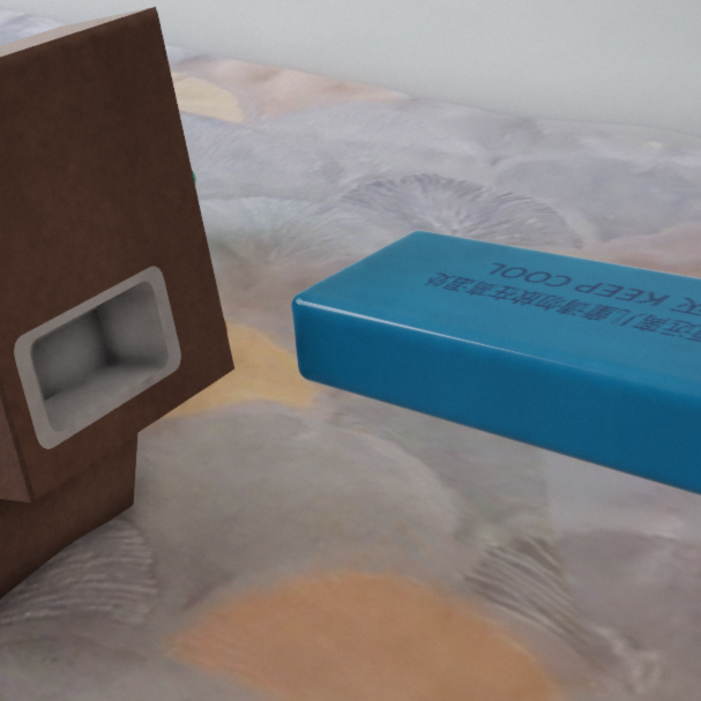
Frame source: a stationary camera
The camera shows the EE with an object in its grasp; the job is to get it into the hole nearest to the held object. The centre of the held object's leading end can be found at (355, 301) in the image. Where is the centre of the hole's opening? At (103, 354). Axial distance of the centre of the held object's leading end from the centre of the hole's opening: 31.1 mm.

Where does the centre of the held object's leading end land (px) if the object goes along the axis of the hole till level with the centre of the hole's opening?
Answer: (154, 305)
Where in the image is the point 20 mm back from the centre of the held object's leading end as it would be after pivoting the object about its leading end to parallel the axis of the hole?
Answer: (515, 298)
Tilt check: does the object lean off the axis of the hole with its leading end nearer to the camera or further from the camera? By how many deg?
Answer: Further, 7°
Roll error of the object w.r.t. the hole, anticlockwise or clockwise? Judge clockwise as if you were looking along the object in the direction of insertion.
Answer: Anticlockwise
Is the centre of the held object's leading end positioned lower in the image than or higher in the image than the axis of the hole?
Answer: Higher
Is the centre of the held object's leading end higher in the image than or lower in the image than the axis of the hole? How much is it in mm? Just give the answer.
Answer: Higher, 6.4 mm
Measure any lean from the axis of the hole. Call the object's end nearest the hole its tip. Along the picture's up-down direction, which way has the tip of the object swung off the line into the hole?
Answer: Upward
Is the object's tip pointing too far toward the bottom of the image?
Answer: No
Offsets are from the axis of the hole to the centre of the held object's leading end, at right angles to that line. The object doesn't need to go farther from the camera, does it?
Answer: No, it doesn't.
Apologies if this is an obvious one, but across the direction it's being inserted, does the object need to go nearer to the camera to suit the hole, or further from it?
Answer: nearer
